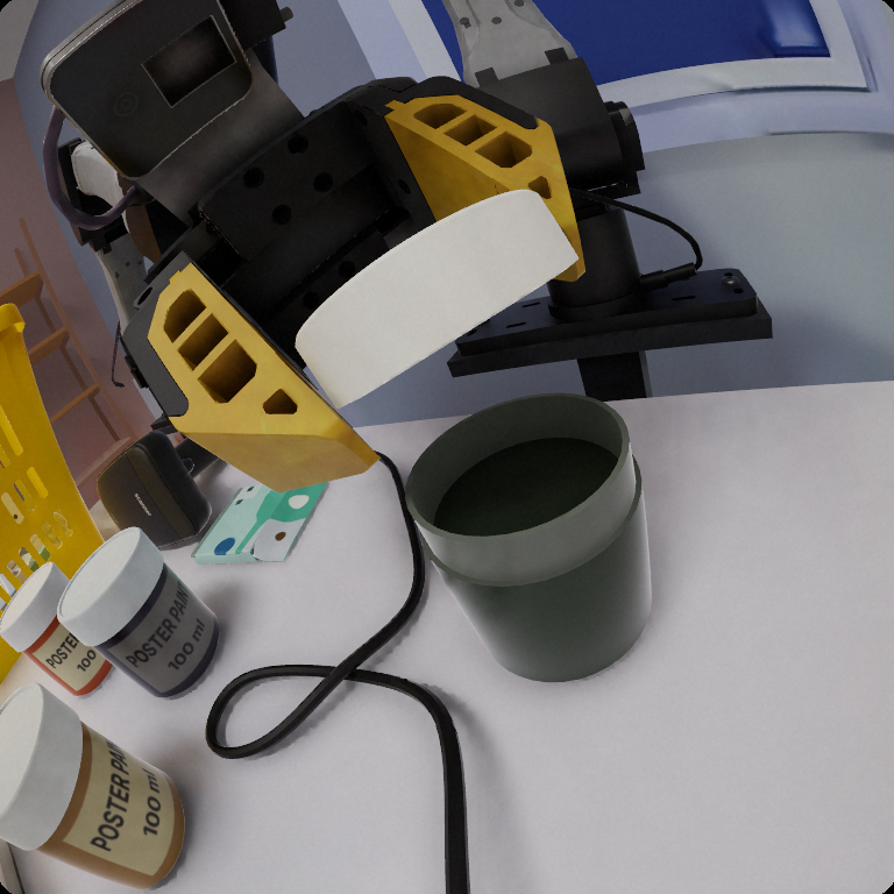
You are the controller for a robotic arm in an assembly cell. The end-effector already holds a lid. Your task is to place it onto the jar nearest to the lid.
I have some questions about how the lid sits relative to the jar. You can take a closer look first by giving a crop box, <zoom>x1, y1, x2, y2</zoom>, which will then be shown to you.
<zoom>220, 100, 760, 640</zoom>
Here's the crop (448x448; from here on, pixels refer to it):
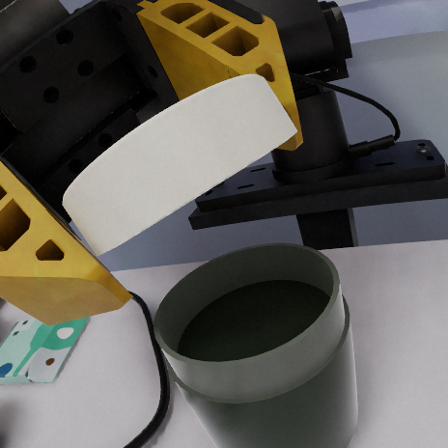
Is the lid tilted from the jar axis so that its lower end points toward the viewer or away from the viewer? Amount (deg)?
13° toward
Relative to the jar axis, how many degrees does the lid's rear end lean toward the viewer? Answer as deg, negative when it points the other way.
-13
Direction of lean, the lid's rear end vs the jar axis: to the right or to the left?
left
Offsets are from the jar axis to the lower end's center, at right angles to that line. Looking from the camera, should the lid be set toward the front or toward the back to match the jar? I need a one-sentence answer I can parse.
It should be set toward the front.
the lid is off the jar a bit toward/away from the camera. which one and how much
away, 6.6 mm
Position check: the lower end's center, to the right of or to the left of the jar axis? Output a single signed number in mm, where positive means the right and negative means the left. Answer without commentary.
-1.7
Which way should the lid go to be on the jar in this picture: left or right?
right
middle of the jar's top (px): (242, 293)
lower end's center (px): (196, 191)
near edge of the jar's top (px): (266, 358)
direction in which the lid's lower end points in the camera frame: [0.54, 0.81, 0.25]
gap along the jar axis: 26.6 mm
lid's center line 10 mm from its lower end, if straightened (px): (180, 152)
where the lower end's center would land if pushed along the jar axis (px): (231, 283)
